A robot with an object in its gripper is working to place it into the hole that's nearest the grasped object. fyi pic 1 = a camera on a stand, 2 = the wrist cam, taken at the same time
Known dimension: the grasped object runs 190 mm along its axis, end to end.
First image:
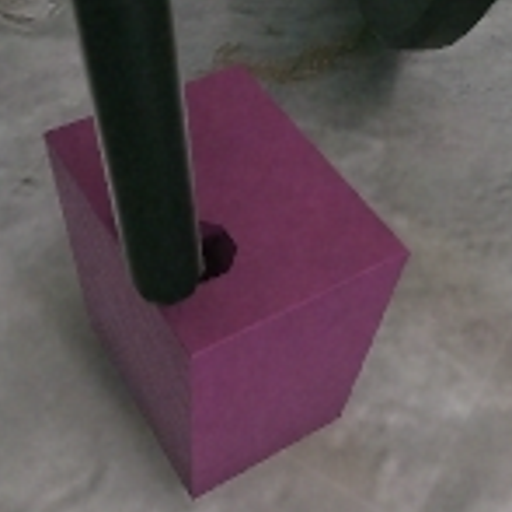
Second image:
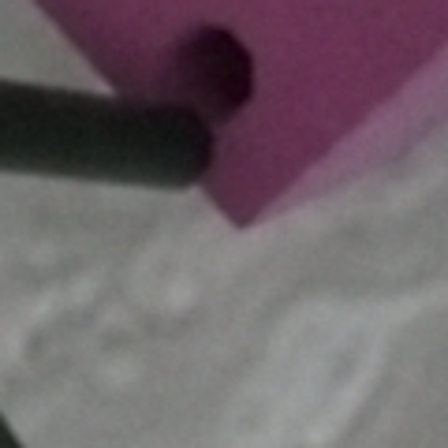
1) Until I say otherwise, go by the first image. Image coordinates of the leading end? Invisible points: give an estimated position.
(168, 287)
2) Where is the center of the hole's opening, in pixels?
(197, 250)
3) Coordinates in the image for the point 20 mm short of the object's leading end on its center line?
(141, 124)
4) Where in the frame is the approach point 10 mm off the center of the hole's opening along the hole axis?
(197, 190)
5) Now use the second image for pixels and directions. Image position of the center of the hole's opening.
(205, 73)
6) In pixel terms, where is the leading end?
(184, 149)
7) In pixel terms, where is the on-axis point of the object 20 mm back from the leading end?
(69, 134)
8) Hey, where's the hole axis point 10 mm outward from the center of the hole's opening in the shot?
(164, 87)
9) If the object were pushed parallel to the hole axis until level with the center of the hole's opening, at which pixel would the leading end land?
(188, 148)
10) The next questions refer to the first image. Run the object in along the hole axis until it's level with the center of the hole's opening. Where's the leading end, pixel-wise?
(168, 292)
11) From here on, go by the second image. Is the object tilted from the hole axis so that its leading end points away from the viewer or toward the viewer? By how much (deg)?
Toward, 4 degrees
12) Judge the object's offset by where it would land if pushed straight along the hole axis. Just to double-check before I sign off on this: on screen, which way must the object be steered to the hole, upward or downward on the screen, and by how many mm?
Upward, 5.9 mm
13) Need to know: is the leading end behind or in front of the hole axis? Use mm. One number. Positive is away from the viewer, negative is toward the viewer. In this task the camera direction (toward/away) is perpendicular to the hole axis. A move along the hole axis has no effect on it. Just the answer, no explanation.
4.2
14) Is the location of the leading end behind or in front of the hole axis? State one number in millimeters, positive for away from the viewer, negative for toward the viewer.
4.2
